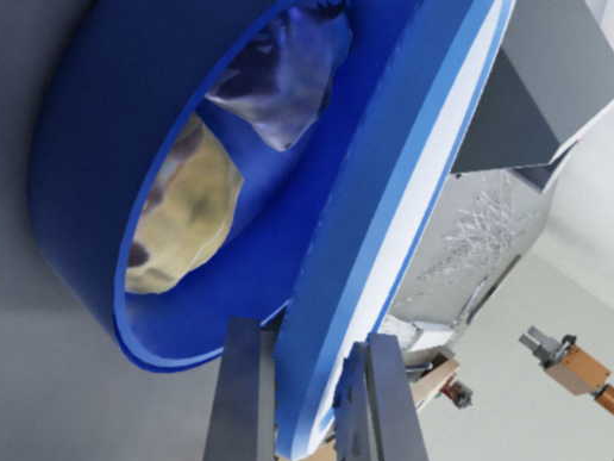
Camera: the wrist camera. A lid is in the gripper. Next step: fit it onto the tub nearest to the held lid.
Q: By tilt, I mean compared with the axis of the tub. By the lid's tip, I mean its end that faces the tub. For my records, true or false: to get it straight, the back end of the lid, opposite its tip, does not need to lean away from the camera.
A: True
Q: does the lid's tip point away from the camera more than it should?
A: no
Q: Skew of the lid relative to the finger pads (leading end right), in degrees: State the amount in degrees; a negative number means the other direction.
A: -65
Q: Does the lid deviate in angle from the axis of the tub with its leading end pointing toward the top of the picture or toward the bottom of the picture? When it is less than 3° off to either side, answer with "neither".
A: Down
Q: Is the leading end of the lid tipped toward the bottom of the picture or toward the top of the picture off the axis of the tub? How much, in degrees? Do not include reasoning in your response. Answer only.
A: 13° down
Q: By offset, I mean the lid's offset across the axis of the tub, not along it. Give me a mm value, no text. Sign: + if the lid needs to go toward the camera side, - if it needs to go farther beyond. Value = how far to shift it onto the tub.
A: -1.7
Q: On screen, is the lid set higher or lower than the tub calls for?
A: higher
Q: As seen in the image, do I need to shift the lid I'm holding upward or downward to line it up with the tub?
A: downward
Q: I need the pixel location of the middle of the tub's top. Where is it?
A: [299, 193]
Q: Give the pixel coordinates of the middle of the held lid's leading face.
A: [373, 210]
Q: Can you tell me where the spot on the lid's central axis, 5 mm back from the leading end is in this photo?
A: [396, 220]
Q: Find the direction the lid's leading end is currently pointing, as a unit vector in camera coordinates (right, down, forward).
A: [-0.91, -0.41, 0.04]
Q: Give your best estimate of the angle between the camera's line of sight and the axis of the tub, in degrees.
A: 67
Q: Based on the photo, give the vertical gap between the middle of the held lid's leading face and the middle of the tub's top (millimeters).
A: 15.3
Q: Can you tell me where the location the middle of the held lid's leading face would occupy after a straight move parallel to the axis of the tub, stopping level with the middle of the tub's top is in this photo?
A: [314, 166]
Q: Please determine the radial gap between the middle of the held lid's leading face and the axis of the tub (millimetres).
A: 6.3
